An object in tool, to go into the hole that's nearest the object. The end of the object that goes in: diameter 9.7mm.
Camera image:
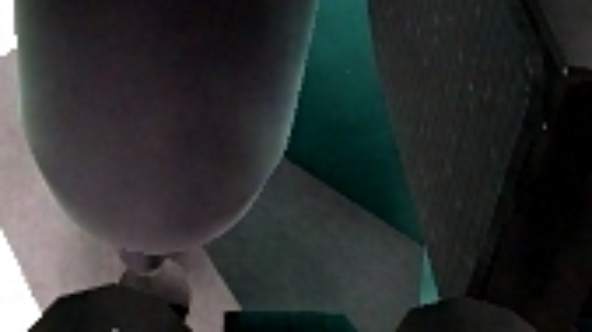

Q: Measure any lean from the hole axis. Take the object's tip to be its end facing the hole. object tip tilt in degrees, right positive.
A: -11

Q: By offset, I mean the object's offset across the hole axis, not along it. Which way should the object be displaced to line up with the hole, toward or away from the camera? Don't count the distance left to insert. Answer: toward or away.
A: toward
